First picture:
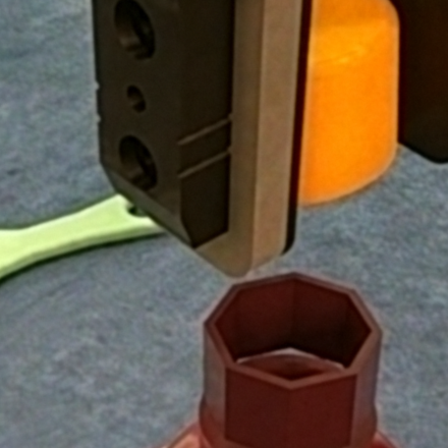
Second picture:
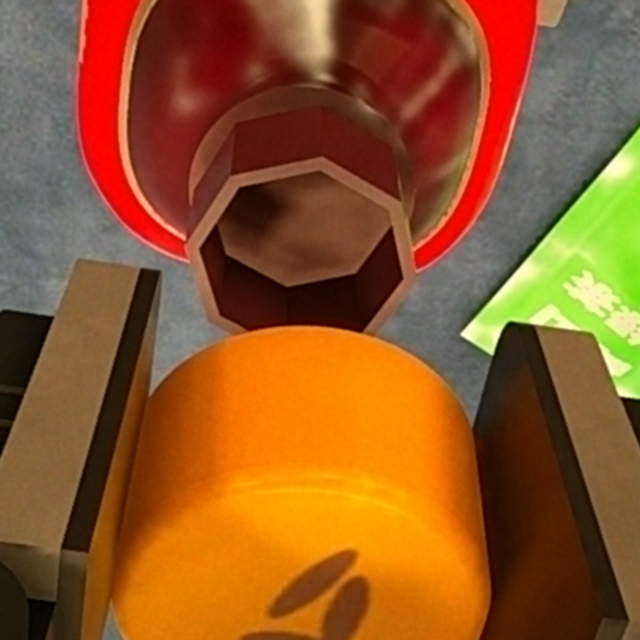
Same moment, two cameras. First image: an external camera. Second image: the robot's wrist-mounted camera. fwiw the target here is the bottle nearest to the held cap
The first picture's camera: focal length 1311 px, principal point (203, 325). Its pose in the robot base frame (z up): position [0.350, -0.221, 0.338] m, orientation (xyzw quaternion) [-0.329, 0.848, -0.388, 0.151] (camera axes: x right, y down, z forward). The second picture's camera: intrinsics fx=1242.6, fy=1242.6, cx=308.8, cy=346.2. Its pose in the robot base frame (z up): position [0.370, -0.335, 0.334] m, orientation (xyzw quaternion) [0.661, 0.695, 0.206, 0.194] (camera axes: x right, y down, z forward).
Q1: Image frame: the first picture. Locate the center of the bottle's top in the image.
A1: (292, 327)

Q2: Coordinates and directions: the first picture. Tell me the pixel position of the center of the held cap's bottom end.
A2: (276, 145)

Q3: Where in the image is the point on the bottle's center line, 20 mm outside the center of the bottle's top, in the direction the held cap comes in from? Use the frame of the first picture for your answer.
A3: (299, 210)

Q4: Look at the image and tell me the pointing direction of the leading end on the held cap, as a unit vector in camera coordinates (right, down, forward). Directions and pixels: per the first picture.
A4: [0.06, 0.80, 0.60]

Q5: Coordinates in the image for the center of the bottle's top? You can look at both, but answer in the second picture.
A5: (302, 264)

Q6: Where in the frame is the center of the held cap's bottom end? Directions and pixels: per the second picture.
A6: (303, 459)

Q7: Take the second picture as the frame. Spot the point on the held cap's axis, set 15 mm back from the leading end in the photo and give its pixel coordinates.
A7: (301, 588)

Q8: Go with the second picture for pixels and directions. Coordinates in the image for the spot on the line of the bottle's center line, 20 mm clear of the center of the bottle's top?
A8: (301, 368)

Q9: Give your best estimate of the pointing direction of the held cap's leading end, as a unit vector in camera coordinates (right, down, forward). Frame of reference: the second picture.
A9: [0.01, -0.61, 0.79]

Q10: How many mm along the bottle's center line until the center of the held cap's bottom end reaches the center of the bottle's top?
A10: 29 mm

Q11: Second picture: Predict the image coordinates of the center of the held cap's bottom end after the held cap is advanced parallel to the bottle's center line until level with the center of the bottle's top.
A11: (303, 296)

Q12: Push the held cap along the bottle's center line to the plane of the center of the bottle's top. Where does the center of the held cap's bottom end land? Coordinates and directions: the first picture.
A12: (268, 315)

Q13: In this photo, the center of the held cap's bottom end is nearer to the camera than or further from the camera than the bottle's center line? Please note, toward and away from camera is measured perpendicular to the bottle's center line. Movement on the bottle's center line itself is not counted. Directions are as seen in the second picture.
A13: further

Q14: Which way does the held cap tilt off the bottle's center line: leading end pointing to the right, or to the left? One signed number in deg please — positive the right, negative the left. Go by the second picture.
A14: 1

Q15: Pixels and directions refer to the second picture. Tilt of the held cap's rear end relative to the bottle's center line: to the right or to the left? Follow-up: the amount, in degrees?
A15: left, 1°

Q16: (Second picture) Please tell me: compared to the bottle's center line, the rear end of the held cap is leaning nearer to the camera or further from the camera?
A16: further

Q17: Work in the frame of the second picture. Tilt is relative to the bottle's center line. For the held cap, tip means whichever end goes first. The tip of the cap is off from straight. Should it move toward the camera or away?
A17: away

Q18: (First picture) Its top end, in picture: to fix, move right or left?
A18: right
